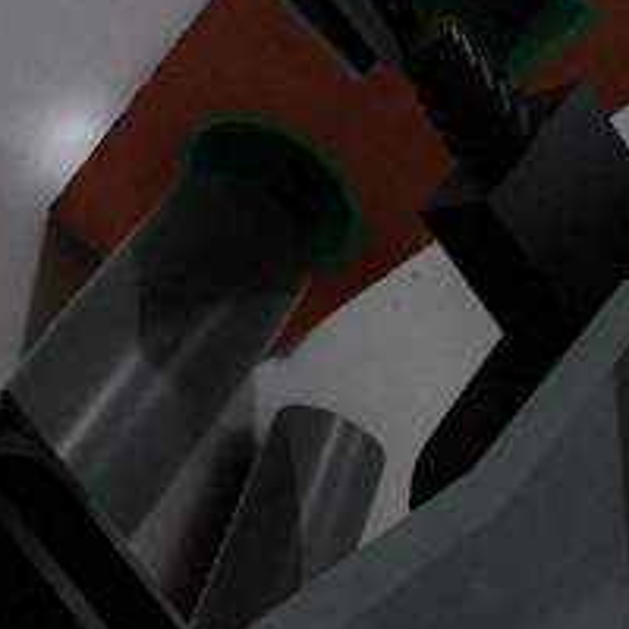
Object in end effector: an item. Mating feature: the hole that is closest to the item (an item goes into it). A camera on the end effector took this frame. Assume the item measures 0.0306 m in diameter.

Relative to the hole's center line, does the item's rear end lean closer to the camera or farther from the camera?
closer
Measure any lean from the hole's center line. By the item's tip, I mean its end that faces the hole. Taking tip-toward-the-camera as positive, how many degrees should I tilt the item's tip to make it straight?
6 degrees
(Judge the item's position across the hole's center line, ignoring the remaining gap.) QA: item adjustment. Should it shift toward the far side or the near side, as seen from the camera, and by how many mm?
Near side, 5.9 mm
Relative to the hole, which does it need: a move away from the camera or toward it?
toward
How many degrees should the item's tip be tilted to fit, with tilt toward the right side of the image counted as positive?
-3°
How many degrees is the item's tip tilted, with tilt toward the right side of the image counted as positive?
3°
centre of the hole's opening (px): (269, 191)
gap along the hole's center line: 8.3 mm
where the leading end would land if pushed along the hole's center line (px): (259, 207)
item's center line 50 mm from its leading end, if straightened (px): (87, 466)
